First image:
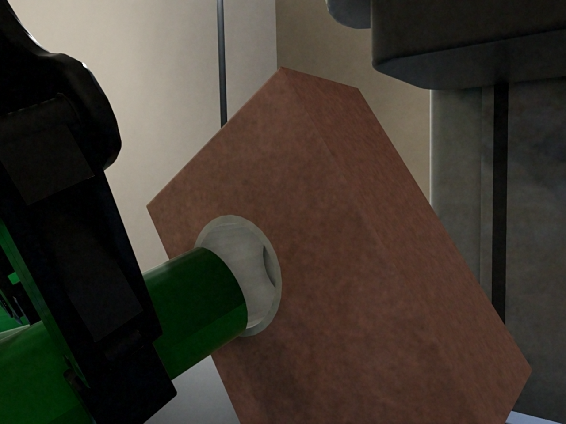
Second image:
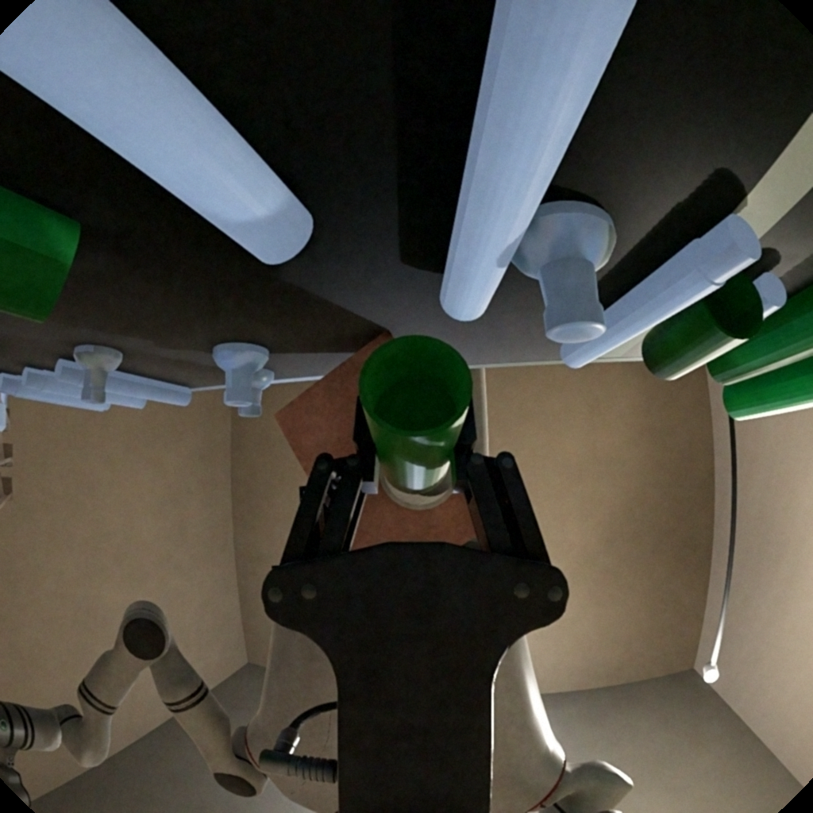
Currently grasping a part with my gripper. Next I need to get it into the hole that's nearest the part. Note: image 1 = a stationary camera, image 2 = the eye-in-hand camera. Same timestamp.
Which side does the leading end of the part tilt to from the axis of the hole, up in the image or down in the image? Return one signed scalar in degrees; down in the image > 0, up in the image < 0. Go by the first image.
-12

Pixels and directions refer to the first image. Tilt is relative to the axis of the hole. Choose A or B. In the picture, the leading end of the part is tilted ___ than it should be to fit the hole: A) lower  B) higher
B

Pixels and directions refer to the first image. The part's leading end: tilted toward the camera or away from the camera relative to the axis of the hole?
Toward

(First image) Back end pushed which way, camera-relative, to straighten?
Toward the camera.
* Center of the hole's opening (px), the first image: (233, 275)
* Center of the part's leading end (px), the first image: (215, 292)
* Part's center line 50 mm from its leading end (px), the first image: (52, 384)
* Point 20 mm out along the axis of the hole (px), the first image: (185, 288)
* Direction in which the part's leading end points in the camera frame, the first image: [0.70, -0.34, 0.62]
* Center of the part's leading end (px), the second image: (414, 461)
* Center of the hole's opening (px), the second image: (418, 468)
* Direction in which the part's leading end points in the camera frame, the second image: [0.02, 0.40, 0.92]
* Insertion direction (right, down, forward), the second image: [0.19, 0.13, 0.97]
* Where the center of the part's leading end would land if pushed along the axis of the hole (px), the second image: (417, 461)
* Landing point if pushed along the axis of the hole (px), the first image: (234, 286)
